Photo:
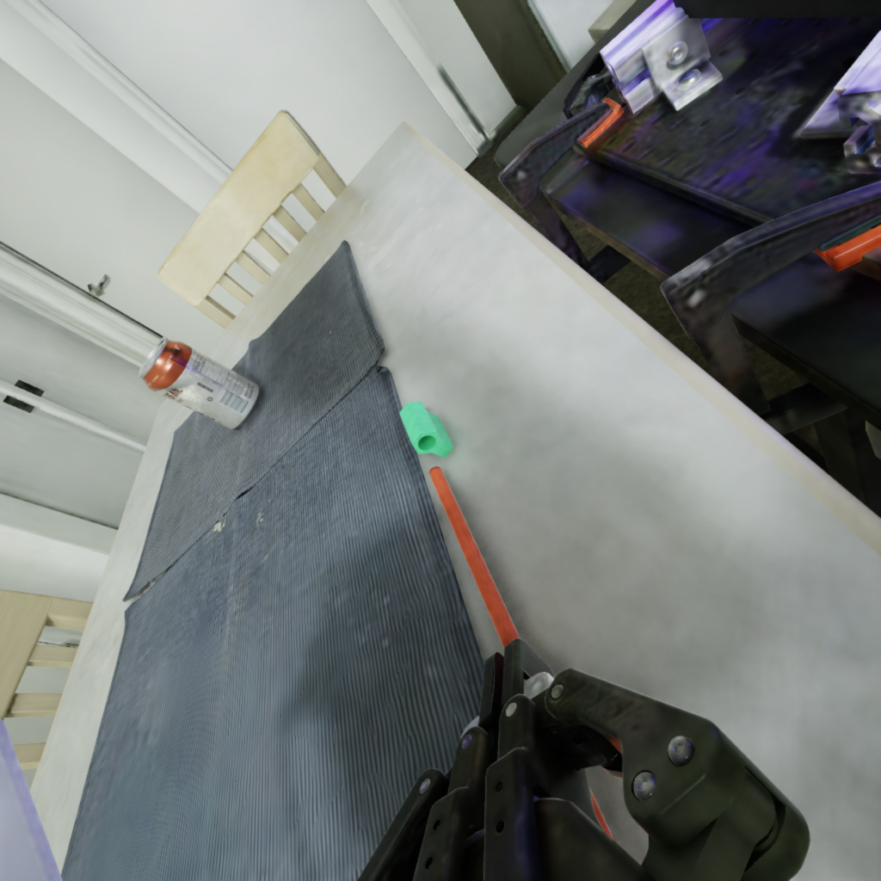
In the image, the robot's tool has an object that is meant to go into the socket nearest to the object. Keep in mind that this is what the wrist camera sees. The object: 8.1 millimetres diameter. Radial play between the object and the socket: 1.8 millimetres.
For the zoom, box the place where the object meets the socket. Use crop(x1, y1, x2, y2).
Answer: crop(370, 400, 470, 500)
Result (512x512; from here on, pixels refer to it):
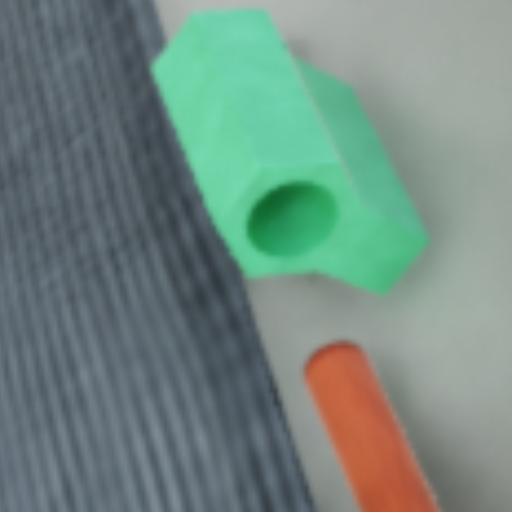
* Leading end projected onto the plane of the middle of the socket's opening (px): [288, 257]

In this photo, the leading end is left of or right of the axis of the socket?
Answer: Left

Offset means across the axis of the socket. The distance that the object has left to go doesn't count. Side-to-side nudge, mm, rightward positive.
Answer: 2.4 mm
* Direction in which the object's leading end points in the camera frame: [-0.30, -0.60, 0.74]
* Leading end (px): [334, 365]
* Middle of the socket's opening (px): [292, 220]

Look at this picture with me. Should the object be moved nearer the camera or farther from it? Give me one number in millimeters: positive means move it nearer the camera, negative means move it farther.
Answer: +5.4 mm

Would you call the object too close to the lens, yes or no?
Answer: No

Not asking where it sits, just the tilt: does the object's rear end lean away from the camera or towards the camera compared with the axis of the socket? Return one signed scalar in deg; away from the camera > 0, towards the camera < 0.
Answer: 0
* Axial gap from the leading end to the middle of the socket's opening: 20.6 mm
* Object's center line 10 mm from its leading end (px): [359, 421]
